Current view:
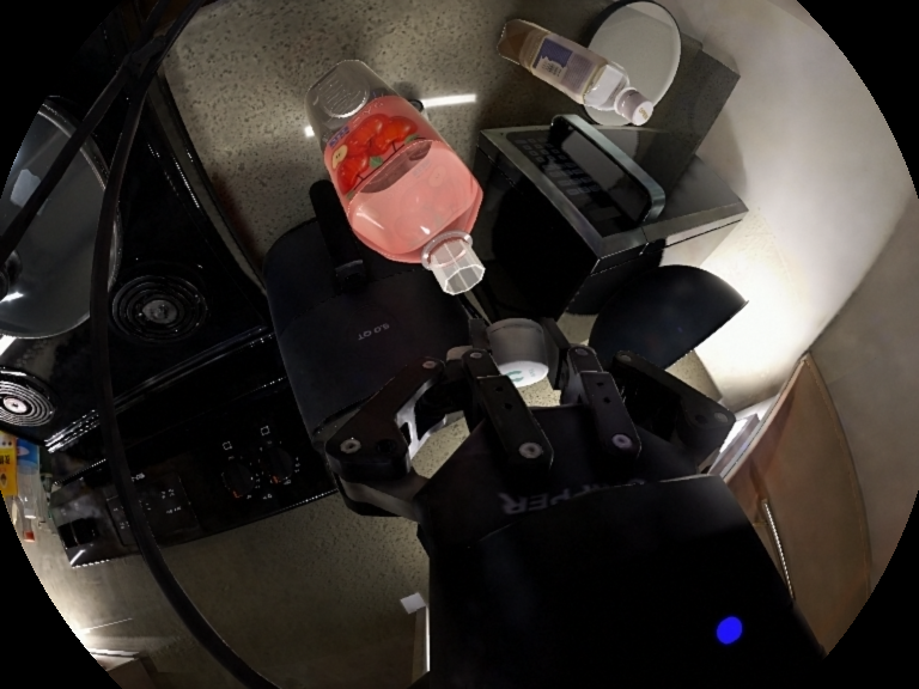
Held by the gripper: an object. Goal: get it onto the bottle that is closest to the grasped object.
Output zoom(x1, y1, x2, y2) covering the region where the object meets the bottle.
zoom(380, 210, 600, 430)
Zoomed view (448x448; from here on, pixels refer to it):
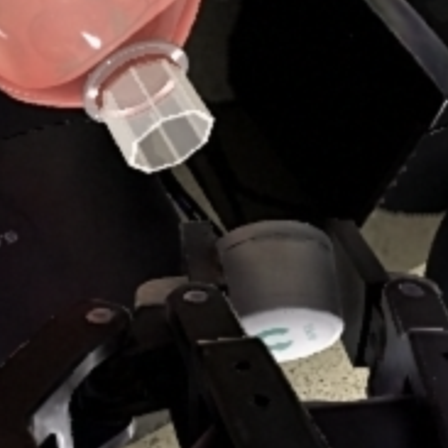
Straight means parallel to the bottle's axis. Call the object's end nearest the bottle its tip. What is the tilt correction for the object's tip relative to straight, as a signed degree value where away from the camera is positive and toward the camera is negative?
-16°
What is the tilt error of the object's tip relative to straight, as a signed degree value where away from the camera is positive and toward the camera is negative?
+16°
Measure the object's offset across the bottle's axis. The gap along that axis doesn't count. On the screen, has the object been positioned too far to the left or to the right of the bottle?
It has been positioned too far to the right.
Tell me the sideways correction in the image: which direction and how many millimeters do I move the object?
Left, 6.8 mm
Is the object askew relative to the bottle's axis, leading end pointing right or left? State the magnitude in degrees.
20° right
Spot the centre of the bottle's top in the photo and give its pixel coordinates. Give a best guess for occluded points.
(171, 142)
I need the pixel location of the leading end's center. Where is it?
(270, 254)
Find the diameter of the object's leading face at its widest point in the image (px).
124
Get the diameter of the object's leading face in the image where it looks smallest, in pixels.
66
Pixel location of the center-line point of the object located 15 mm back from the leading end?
(277, 307)
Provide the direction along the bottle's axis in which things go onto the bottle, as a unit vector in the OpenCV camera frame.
[-0.44, -0.83, 0.34]
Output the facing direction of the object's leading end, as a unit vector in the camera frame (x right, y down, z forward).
[-0.04, -0.86, 0.51]
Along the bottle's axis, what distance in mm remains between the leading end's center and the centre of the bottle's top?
41.1 mm
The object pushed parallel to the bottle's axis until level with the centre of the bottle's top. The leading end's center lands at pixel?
(194, 131)
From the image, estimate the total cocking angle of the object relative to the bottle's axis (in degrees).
26
